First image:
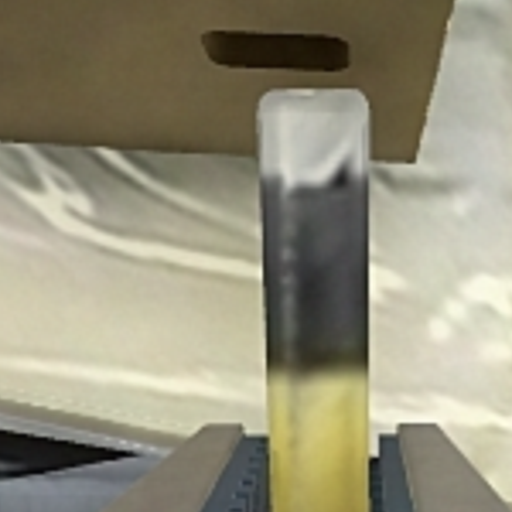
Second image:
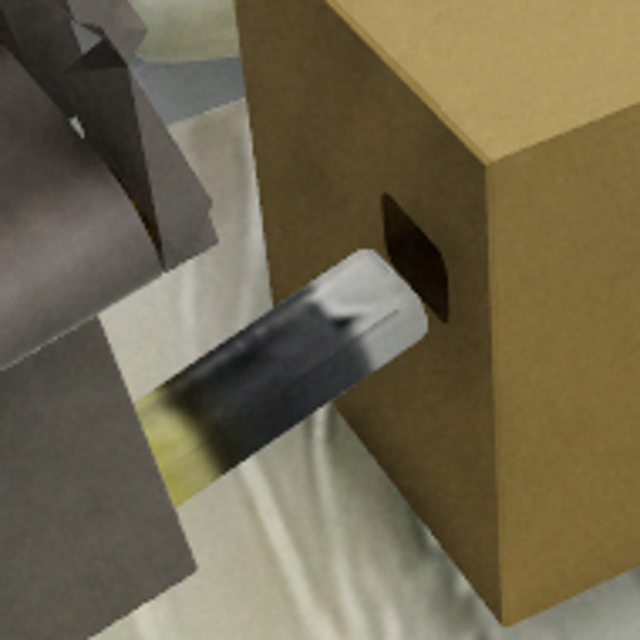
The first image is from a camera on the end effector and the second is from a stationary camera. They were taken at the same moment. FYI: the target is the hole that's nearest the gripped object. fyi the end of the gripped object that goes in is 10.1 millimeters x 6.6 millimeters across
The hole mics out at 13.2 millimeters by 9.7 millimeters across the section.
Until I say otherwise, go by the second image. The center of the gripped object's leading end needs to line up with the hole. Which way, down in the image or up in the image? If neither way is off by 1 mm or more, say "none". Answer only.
up
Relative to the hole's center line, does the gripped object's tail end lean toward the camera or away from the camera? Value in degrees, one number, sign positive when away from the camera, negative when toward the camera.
7
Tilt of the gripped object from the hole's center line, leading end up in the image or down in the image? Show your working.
Leading end at (402, 285)
20 mm back along its center line: (233, 401)
If it were straight, that would be at (217, 362)
The difference has a component of 42.9 px down in the image
At about 10.5 px/mm, that's 42.9 / 10.5 = 4.1 mm
Its tail end leans asin(4.1 / 20) = 12° that way, so its leading end points up in the image
=> up
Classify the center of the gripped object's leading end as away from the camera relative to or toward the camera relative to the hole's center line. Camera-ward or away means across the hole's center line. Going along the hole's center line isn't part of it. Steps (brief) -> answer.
The second image: leading end at (402, 285), hole at (415, 257)
The first image: leading end at (313, 90), hole at (277, 52)
Let g be the gap along the axis, d the offset away from the second image's camera, and s the offset downward in the second image
s ≈ 2.0 mm
In the second image it looks 2.2 mm out along the axis: 0.94 g + 0.34 d = 2.2
In the first image it looks 3.4 mm across the axis (right is positive): -0.63 d + 0.78 s = 3.4
Solving: g = 3.4 mm, d = -2.9 mm
=> toward
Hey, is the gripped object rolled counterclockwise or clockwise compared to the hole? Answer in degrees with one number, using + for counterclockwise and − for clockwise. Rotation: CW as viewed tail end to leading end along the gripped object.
-1
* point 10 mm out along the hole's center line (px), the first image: (272, 165)
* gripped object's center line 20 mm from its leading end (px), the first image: (318, 311)
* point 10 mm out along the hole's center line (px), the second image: (326, 294)
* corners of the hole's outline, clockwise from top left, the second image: (380, 184), (446, 258), (450, 332), (385, 257)
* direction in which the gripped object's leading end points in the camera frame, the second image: [0.82, -0.55, 0.16]
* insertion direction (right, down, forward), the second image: [0.89, -0.36, 0.28]
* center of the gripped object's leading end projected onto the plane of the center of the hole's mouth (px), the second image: (432, 273)
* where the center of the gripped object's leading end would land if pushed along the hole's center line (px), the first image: (315, 51)
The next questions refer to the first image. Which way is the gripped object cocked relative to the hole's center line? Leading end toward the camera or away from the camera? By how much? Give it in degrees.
13 degrees toward
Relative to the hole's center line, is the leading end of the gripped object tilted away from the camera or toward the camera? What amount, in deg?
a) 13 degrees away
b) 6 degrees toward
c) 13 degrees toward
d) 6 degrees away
c
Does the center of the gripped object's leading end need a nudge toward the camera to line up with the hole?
no
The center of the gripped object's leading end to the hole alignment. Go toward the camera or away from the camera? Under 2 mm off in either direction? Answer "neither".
neither
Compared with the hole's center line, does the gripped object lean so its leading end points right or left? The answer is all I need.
left
